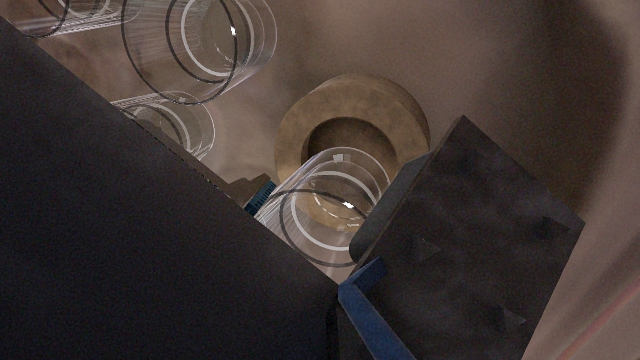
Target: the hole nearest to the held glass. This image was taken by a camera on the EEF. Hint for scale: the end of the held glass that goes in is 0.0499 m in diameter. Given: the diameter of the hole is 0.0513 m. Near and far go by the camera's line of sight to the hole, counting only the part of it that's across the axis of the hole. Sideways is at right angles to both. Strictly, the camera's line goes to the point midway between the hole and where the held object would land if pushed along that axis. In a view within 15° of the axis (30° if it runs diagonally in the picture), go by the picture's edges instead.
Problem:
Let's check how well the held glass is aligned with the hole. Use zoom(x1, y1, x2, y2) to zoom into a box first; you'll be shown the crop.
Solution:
zoom(280, 90, 490, 300)
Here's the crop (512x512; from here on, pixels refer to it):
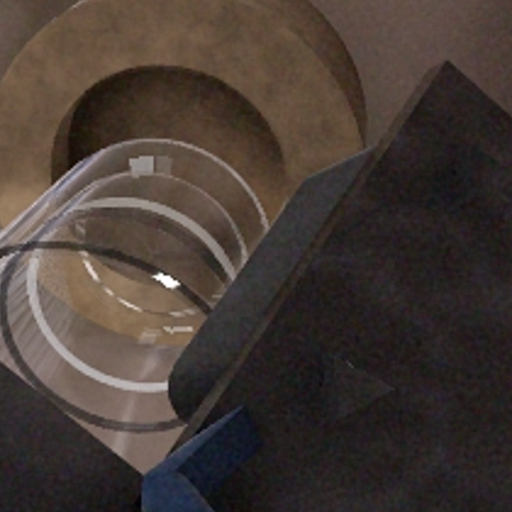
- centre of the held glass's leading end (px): [160, 239]
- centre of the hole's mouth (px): [164, 182]
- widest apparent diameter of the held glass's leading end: 220 px
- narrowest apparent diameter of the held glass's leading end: 192 px
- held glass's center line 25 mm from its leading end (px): [132, 296]
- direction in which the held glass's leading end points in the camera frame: [0.27, -0.41, 0.87]
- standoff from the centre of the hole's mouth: 4.7 mm
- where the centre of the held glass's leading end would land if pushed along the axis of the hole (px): [164, 230]
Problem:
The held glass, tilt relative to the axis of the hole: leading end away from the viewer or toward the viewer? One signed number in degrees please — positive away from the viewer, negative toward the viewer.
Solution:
0
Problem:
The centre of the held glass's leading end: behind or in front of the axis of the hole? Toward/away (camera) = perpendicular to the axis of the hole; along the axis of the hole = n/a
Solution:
behind
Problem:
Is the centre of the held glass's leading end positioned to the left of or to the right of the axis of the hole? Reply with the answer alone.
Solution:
right
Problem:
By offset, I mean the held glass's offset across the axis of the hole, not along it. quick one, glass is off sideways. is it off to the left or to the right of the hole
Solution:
to the right
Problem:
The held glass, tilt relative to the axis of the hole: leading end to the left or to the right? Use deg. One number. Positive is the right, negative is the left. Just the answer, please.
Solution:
0
